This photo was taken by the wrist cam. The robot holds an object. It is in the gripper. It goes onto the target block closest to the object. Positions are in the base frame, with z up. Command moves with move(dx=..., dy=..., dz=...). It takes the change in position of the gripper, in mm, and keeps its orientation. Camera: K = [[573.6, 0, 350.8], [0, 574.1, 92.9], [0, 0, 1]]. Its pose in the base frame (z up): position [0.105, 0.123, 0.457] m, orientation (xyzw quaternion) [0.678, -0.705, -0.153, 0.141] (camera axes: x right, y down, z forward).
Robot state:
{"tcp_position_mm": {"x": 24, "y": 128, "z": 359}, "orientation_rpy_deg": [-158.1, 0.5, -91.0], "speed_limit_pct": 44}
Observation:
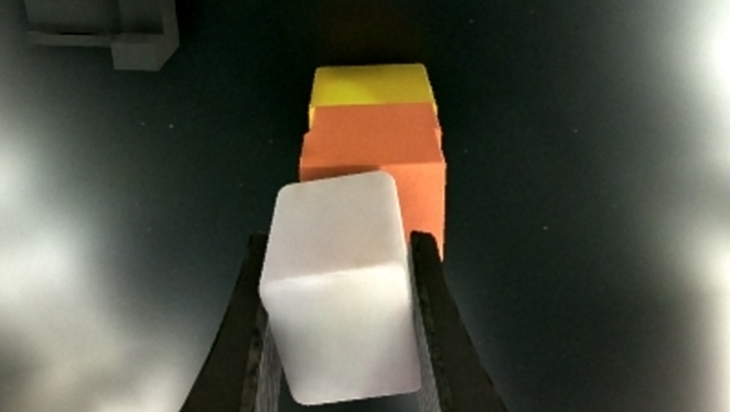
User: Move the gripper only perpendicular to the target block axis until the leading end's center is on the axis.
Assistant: move(dx=0, dy=-6, dz=0)
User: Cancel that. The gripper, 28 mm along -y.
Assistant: move(dx=0, dy=-28, dz=0)
